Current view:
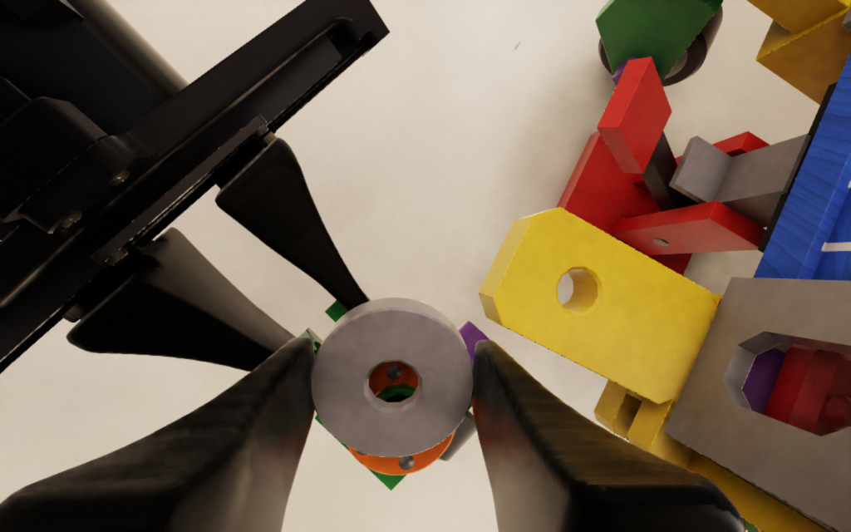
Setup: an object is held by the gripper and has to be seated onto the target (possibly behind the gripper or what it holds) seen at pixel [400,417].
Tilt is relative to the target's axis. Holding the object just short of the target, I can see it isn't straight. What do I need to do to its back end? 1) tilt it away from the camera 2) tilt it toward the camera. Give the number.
2

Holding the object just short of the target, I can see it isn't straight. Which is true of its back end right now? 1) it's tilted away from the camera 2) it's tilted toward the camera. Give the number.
1

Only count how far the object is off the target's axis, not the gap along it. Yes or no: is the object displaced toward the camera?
Yes

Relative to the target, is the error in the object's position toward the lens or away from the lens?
Toward the lens

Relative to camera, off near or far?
Near

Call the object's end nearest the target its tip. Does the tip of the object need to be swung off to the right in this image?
No.
